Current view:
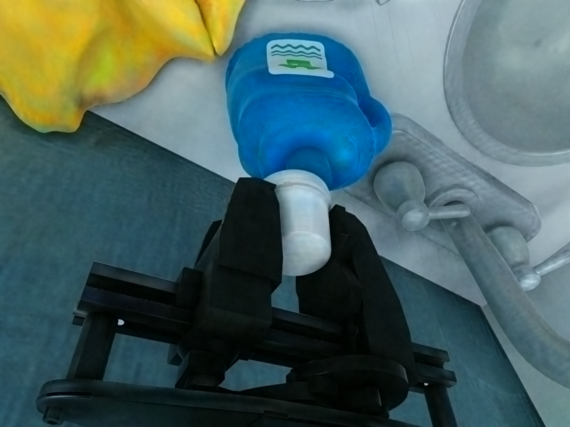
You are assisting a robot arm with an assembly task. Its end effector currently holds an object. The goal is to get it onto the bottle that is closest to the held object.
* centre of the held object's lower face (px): [290, 199]
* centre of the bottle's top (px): [310, 182]
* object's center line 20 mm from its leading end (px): [296, 245]
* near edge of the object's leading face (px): [285, 168]
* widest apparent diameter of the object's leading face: 78 px
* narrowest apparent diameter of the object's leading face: 57 px
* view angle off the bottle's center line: 33°
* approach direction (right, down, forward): [-0.05, -0.60, 0.80]
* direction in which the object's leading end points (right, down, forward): [-0.08, -0.69, 0.72]
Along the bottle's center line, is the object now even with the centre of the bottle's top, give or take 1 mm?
no
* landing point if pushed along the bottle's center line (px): [288, 178]
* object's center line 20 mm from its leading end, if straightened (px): [295, 239]
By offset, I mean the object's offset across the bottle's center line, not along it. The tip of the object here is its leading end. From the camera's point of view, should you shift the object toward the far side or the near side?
The far side
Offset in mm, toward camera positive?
2.7 mm
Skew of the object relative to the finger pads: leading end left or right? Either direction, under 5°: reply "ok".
ok
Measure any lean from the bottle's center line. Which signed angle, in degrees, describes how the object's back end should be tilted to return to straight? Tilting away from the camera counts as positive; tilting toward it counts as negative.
-7°
